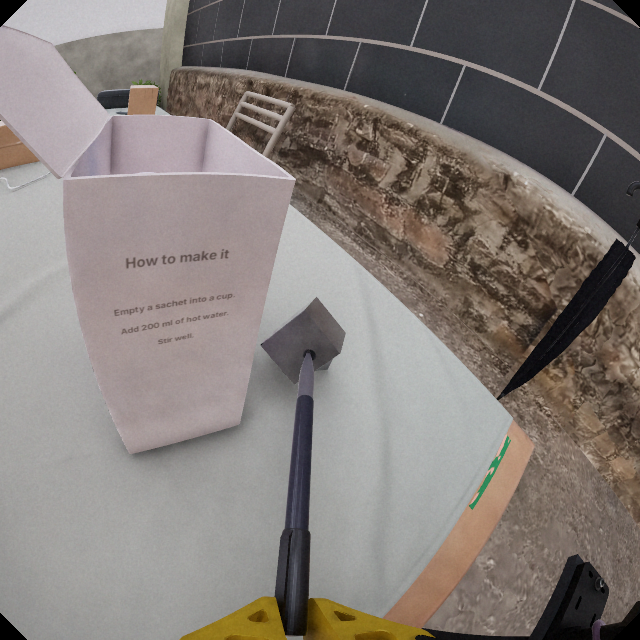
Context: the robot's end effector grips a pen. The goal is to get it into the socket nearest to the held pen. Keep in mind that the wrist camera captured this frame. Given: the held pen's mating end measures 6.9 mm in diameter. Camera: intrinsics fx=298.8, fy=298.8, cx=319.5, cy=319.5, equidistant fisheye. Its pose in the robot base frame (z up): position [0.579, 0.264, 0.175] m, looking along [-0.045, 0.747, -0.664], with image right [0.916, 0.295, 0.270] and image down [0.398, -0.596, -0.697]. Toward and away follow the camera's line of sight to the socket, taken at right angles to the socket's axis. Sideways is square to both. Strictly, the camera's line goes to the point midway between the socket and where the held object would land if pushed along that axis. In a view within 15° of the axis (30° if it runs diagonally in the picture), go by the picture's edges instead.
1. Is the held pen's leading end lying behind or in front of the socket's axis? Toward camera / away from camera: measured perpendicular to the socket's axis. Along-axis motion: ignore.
in front
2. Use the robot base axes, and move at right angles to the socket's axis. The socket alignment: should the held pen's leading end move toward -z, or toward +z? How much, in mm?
4.3 mm -z
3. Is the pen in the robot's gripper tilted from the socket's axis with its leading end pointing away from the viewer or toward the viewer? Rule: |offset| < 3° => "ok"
toward
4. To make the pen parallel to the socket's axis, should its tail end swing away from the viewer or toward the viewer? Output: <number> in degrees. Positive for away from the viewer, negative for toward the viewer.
-11
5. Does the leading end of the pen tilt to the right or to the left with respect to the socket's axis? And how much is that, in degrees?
14° left
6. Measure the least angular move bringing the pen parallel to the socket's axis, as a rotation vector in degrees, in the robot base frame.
[-12, -5, -12]
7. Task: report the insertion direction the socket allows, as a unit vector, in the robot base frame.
[0.00, 0.92, -0.40]
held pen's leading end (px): (308, 349)
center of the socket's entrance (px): (309, 355)
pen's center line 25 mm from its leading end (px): (306, 378)
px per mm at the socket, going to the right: 1.6
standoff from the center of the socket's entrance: 3.0 mm
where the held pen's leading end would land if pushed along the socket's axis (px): (309, 348)
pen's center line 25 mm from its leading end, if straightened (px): (299, 366)
